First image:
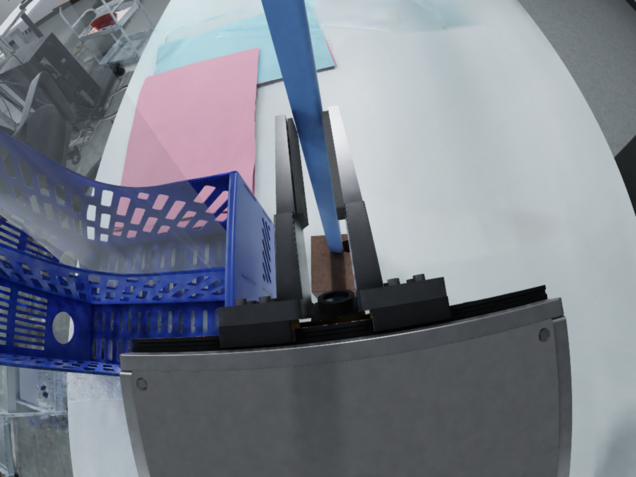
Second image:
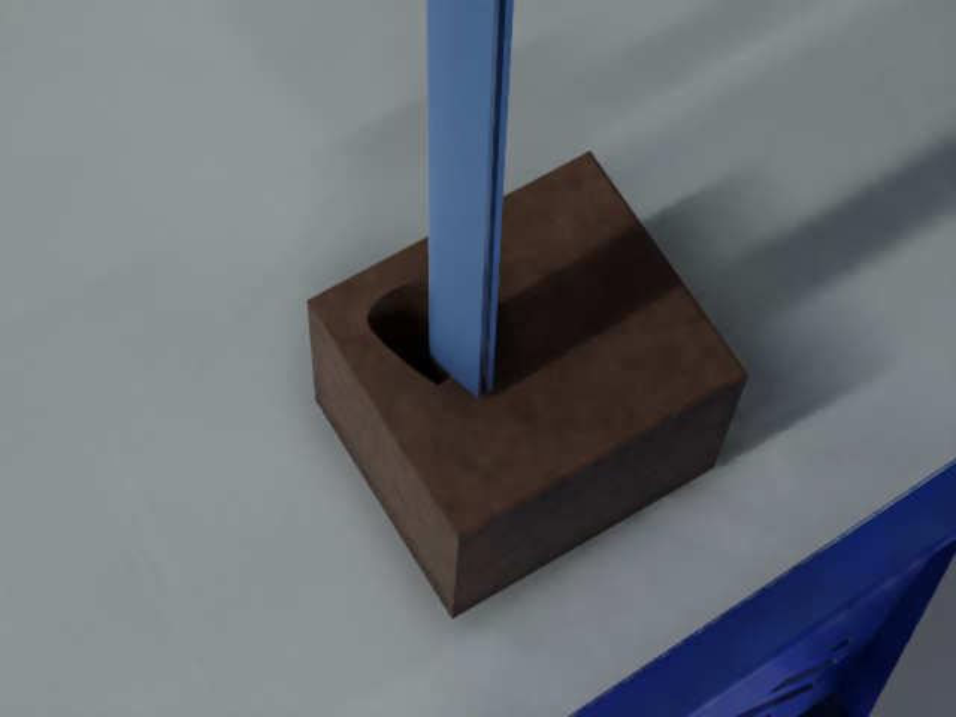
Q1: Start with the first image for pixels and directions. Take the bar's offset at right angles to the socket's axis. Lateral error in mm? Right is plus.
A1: -9 mm
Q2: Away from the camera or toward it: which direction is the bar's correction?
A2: Away from the camera.
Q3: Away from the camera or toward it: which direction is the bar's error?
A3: Toward the camera.
